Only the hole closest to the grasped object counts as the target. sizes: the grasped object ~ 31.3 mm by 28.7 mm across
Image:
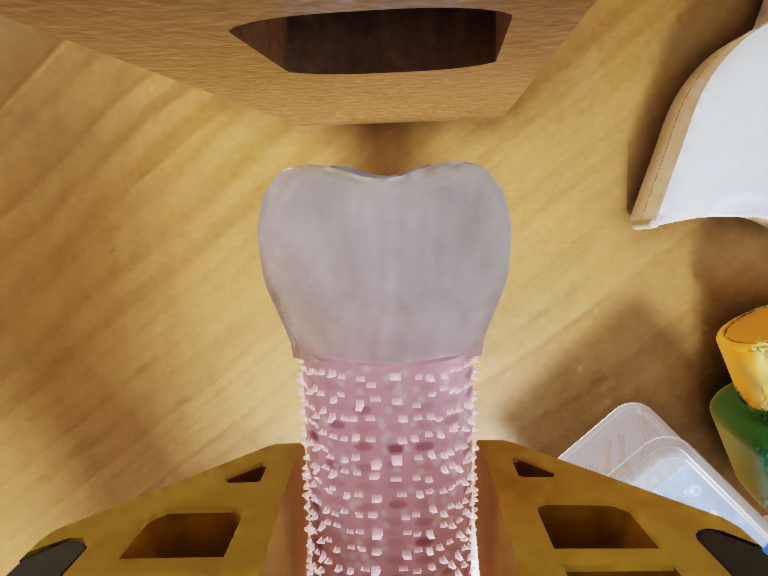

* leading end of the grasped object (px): (384, 163)
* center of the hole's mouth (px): (379, 48)
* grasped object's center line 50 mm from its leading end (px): (391, 515)
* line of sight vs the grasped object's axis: 89°
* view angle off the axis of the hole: 78°
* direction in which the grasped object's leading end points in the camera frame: [-0.02, -0.98, -0.20]
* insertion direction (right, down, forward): [-0.03, -0.98, -0.17]
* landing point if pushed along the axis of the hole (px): (382, 51)
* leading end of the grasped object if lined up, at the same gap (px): (382, 162)
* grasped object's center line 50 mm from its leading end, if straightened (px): (393, 520)

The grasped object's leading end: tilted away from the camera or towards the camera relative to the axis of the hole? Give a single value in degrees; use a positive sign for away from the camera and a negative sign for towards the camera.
-1

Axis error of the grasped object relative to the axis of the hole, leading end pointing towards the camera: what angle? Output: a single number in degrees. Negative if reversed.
1

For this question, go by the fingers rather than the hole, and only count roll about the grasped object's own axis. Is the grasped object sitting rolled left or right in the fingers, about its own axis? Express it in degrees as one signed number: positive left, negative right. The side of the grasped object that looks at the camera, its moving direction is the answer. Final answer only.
1

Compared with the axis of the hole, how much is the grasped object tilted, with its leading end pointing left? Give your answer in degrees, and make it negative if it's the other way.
0

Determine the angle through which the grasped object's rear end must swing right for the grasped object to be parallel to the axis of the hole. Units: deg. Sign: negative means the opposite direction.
0

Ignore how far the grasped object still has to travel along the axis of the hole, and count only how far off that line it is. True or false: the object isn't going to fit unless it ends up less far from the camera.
True

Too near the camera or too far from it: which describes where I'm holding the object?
Too far from it.

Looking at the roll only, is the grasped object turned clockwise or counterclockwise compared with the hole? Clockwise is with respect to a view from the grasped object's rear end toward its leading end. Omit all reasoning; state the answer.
clockwise

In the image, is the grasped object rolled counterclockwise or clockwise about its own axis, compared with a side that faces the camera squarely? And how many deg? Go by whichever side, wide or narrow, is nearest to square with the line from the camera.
counterclockwise, 1°
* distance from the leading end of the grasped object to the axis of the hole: 1.8 mm
